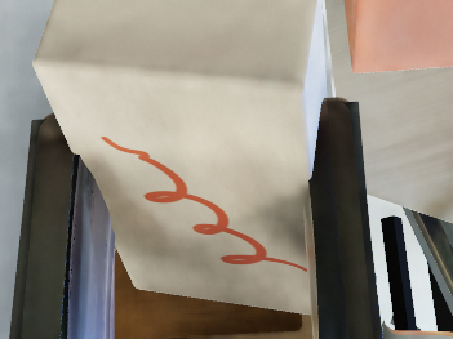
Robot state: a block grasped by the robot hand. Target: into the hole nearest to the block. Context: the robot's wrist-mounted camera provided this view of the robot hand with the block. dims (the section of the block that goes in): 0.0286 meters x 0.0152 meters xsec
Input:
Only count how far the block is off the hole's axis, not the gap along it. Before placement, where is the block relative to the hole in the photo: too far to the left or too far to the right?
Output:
It's too far to the right.
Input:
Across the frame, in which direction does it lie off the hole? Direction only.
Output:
right
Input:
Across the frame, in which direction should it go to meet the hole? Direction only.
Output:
left
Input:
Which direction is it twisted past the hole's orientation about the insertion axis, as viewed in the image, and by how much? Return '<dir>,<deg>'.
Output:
clockwise,12
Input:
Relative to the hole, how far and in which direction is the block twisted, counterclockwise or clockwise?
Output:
It's twisted 12° clockwise.
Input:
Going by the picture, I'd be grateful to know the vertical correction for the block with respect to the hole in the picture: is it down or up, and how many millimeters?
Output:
Down, 2 mm
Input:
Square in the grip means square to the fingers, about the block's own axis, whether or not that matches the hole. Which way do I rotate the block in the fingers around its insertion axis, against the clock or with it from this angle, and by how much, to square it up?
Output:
Against the clock, 11°
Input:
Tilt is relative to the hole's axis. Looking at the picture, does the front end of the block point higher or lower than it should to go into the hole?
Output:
lower
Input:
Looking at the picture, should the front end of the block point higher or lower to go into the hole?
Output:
higher
